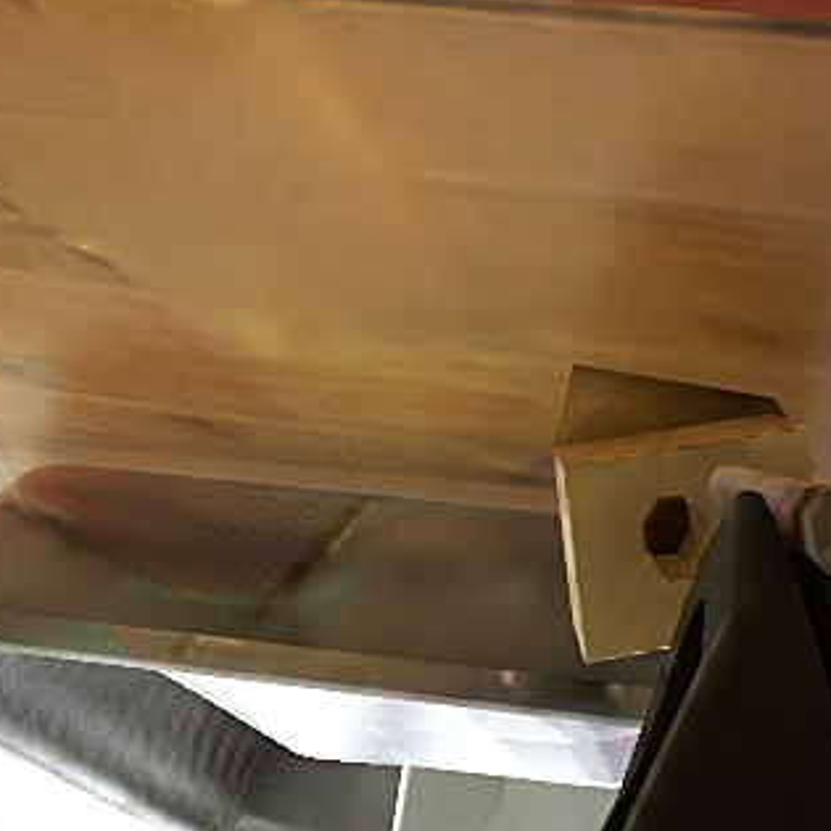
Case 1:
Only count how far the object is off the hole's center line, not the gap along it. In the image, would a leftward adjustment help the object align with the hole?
Yes

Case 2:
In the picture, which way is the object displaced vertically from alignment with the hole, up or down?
Up

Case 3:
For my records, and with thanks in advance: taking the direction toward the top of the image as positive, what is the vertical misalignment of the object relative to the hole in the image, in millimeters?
+12.6 mm

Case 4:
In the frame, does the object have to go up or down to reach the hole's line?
It has to go down in the frame.

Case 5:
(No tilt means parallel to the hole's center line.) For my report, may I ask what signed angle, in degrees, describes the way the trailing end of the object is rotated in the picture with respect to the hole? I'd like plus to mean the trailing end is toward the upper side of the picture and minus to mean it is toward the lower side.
+4°

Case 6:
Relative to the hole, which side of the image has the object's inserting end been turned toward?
Left
